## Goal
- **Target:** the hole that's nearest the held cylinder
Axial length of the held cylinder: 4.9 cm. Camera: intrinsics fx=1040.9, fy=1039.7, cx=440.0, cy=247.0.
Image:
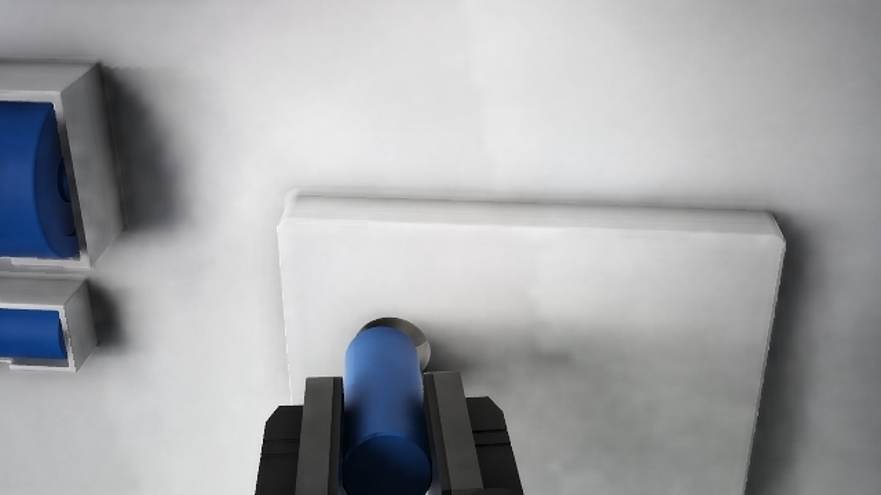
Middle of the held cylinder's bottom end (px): (381, 359)
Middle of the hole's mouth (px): (391, 350)
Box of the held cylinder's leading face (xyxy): [344, 325, 418, 393]
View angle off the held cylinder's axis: 24°
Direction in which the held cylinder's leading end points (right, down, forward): [-0.07, -0.30, 0.95]
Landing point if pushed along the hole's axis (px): (383, 350)
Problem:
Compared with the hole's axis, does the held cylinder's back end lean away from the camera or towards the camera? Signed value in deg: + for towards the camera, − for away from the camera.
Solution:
11
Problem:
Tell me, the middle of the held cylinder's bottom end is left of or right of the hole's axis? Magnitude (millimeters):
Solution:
1.8 mm left
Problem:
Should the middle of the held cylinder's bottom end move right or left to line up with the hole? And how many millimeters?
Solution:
1.8 mm right
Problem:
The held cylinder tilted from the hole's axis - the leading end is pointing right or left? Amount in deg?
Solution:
7° left
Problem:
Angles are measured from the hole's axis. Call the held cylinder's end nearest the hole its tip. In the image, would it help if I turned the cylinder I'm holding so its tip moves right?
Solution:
Yes
